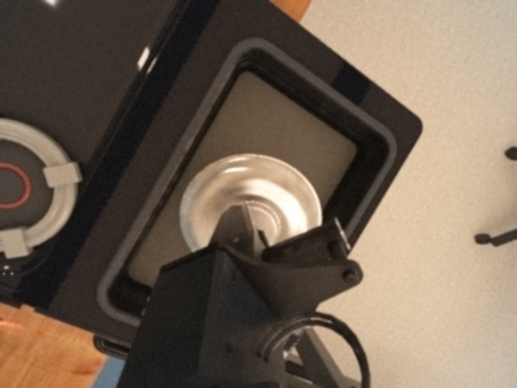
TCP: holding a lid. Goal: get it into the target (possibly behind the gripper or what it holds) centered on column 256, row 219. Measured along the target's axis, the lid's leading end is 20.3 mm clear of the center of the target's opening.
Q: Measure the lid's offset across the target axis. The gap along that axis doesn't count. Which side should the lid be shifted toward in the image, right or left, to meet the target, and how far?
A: Right, 8.5 mm

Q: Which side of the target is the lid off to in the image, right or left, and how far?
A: Left, 8.5 mm

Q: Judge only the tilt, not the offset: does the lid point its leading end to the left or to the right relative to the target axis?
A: Right

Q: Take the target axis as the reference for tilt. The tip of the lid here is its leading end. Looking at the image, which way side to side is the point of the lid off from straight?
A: Right

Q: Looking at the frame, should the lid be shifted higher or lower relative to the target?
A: Lower

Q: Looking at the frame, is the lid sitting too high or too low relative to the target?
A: Too high

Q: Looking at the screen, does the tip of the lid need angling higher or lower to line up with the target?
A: Lower

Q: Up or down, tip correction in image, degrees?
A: Down 14.5°
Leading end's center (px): [250, 221]
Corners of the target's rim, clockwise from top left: [248, 35], [398, 144], [263, 369], [96, 303]
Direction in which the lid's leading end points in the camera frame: [0.02, -0.40, 0.91]
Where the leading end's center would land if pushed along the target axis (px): [245, 215]
